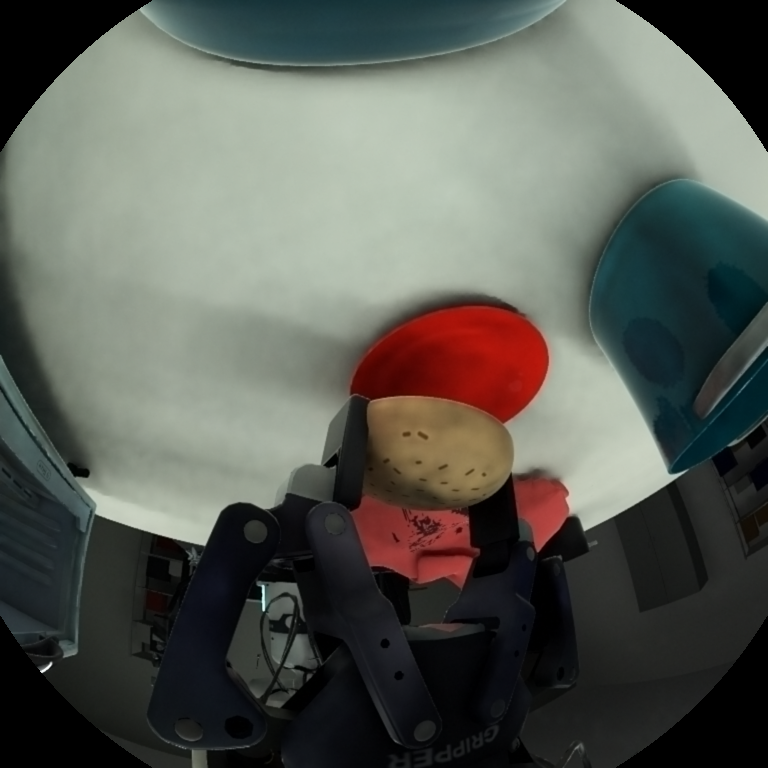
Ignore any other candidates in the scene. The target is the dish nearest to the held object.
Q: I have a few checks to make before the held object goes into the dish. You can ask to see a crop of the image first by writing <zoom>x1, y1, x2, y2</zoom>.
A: <zoom>120, 150, 530, 560</zoom>
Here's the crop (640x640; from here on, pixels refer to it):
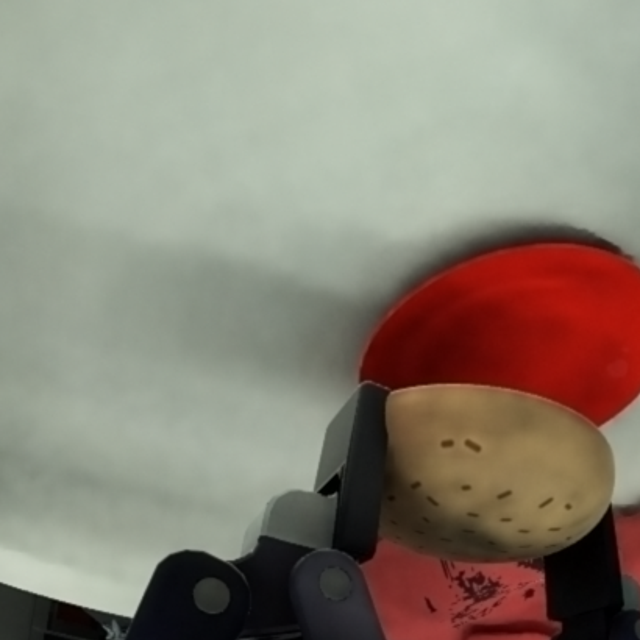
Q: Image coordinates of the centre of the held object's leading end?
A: (474, 456)
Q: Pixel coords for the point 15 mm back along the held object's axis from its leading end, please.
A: (469, 512)
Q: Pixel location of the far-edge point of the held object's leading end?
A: (493, 503)
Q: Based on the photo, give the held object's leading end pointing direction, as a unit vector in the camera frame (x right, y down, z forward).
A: [0.15, -0.80, 0.58]
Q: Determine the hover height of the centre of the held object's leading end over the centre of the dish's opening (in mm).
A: 31 mm
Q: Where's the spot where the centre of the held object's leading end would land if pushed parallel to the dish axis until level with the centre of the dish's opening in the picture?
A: (457, 364)
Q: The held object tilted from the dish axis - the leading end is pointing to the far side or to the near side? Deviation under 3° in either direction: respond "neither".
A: neither
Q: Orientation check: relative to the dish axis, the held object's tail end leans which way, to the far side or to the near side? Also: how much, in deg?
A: far side, 2°
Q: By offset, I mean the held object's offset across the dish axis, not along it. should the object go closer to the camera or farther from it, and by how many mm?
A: farther from the camera, 16 mm
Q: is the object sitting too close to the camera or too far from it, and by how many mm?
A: too close to the camera, 16 mm
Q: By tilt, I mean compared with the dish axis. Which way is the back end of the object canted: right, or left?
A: It's canted left.
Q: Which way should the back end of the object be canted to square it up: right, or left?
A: It should be canted right.
